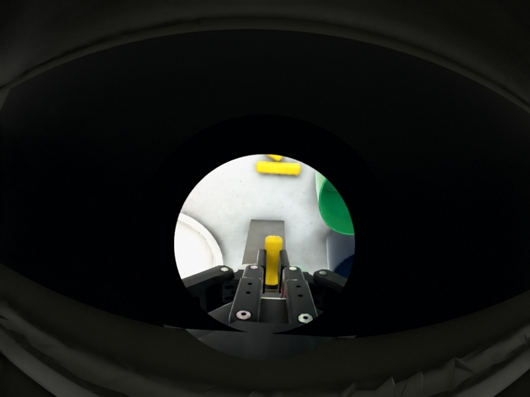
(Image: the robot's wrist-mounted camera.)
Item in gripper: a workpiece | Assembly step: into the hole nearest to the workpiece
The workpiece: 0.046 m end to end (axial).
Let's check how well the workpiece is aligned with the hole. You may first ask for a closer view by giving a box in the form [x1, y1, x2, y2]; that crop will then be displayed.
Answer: [230, 220, 330, 320]
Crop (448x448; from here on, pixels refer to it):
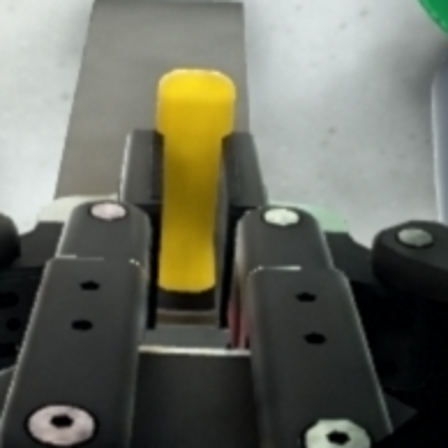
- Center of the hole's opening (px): (185, 290)
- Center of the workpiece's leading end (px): (183, 283)
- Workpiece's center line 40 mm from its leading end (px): (196, 103)
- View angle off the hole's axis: 45.2°
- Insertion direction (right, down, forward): [-0.02, 0.92, 0.40]
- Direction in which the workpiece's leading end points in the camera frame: [-0.05, 0.96, 0.27]
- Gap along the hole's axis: 3.6 mm
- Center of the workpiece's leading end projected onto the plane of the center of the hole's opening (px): (182, 296)
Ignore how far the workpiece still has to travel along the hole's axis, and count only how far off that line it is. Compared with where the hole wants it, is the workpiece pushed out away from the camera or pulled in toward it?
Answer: Pulled in
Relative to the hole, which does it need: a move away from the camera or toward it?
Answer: away
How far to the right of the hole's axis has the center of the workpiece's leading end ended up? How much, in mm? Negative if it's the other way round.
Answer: -0.6
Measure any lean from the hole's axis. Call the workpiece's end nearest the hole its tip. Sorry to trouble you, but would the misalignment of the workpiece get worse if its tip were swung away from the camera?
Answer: No
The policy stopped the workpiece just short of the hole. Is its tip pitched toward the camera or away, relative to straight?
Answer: Its tip is pitched toward the camera.
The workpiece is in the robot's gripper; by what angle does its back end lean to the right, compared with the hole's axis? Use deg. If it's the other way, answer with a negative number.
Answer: 1.4
